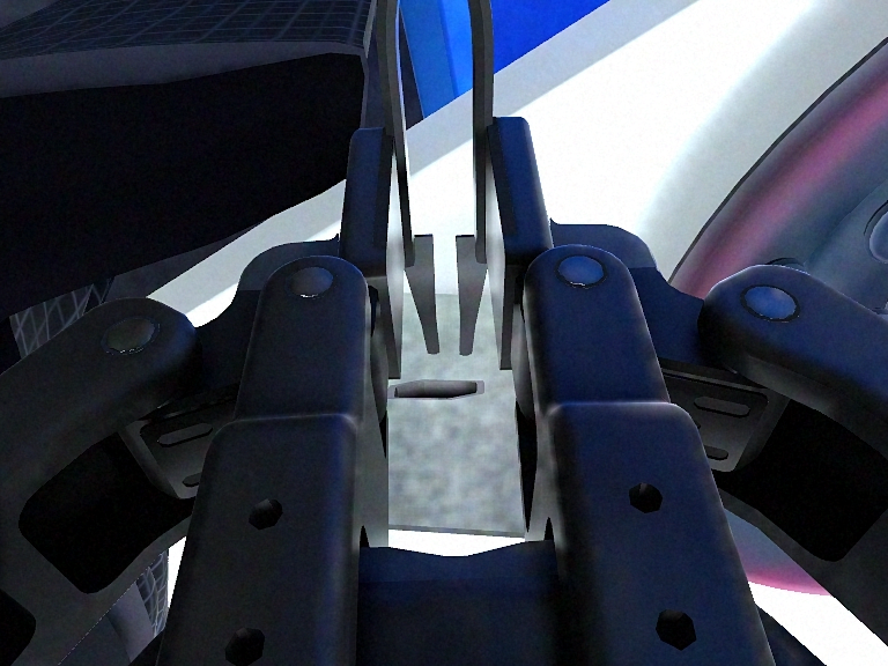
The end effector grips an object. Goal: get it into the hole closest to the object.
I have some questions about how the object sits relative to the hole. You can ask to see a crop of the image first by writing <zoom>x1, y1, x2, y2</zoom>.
<zoom>310, 160, 610, 460</zoom>
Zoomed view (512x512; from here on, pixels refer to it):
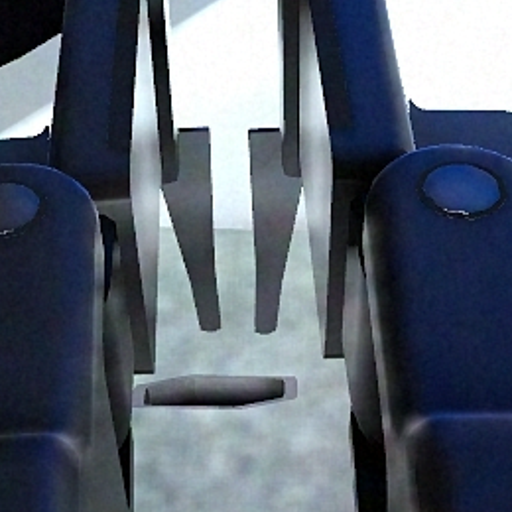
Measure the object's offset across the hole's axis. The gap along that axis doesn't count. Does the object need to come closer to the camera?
Yes.
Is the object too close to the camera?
No.
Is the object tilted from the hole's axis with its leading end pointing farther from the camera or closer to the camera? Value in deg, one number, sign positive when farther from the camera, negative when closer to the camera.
-0.7
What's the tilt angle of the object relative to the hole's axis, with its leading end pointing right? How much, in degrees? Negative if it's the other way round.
0.5
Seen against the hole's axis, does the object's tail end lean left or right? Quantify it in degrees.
left, 0.5°
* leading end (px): x=238, y=331
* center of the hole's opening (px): x=214, y=391
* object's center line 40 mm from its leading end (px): x=223, y=21
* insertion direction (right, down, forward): [0.03, 0.78, 0.63]
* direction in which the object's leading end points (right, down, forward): [0.04, 0.78, 0.62]
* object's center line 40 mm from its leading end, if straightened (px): x=227, y=23
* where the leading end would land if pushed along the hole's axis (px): x=239, y=369
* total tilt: 0.9°
